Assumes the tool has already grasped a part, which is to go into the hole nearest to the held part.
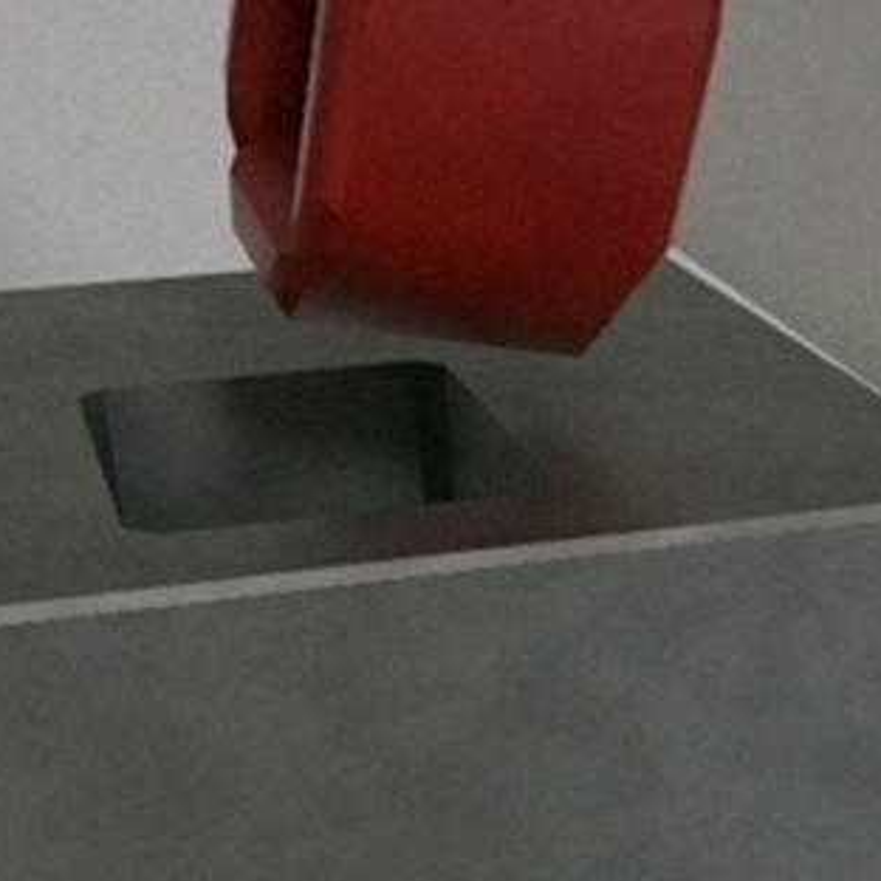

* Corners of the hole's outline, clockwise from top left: [74, 391], [438, 357], [563, 490], [125, 538]

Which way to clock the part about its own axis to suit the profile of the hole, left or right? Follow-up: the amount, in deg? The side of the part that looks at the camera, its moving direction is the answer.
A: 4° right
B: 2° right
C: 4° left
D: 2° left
D

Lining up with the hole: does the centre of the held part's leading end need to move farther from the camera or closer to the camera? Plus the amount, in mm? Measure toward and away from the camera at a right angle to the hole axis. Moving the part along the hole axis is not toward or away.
Closer, 1 mm

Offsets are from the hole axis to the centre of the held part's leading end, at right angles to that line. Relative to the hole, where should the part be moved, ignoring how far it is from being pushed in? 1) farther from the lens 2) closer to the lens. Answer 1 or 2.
2
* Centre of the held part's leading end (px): [414, 305]
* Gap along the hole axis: 5 mm

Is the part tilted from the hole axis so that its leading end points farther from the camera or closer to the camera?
Farther

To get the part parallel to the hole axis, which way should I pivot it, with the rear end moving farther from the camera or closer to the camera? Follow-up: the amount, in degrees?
Farther, 5°

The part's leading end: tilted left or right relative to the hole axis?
Left

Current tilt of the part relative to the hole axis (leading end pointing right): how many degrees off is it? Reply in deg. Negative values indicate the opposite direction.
-14
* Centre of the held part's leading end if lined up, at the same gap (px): [287, 317]
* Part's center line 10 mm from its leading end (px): [451, 77]
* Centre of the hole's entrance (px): [300, 437]
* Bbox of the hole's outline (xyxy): [74, 357, 563, 538]
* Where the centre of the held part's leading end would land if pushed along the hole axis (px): [423, 423]
